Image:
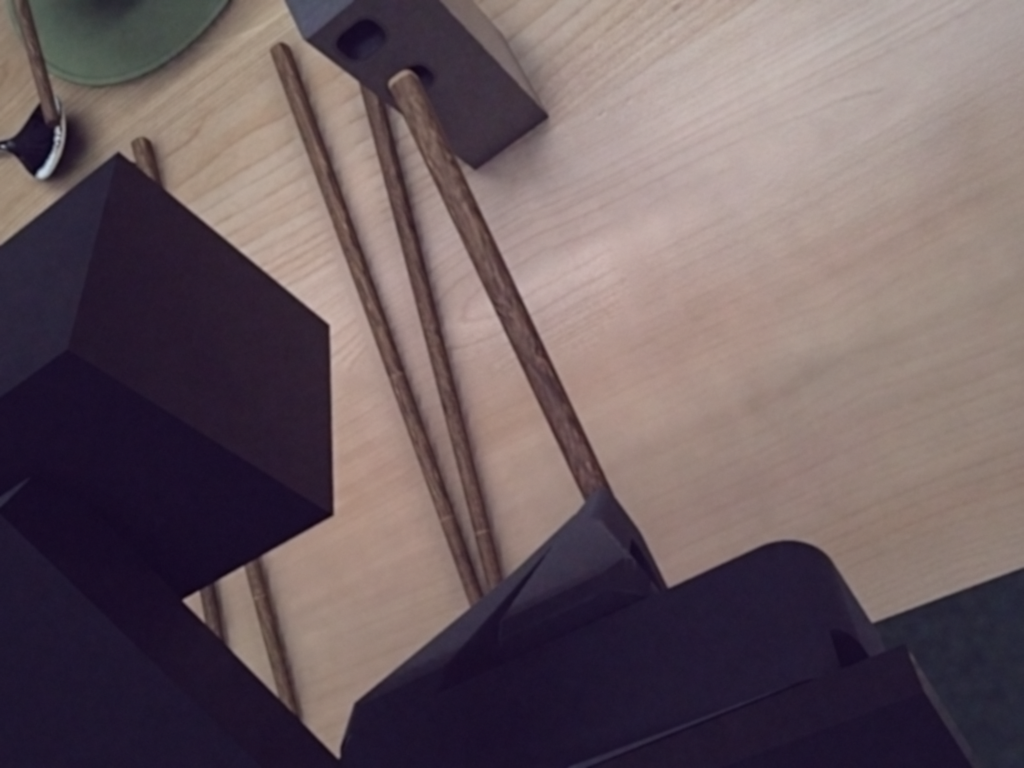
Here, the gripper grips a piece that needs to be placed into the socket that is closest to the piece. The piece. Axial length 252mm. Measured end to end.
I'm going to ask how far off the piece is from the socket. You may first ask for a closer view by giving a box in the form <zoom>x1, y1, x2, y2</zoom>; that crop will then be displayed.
<zoom>270, 0, 510, 240</zoom>
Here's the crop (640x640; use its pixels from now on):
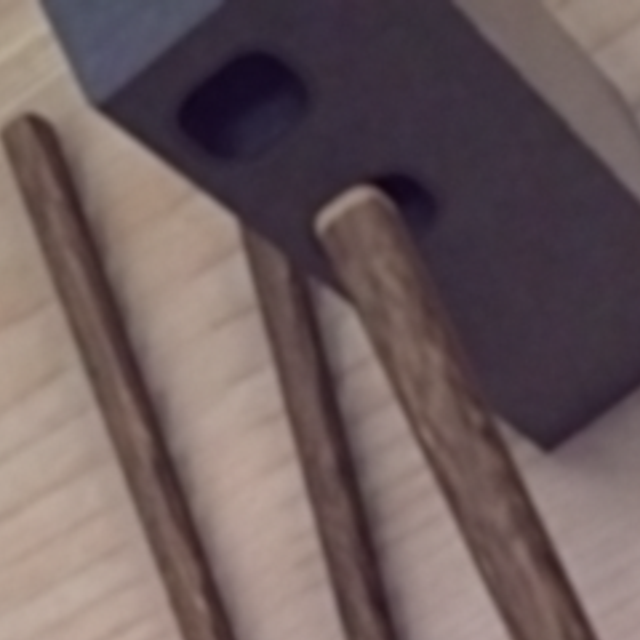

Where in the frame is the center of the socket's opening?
(243, 106)

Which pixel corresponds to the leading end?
(353, 214)

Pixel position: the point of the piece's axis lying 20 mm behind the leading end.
(429, 375)

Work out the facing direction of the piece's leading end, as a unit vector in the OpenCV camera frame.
[-0.39, -0.86, 0.32]

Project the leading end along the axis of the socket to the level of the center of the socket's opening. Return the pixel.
(287, 85)

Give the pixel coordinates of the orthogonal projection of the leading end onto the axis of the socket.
(308, 236)

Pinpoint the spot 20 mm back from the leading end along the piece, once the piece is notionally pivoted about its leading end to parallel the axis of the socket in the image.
(436, 374)

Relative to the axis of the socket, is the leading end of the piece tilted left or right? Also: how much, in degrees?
1.8° right

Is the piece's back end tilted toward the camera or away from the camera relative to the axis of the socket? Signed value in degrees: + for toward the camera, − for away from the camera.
0.8
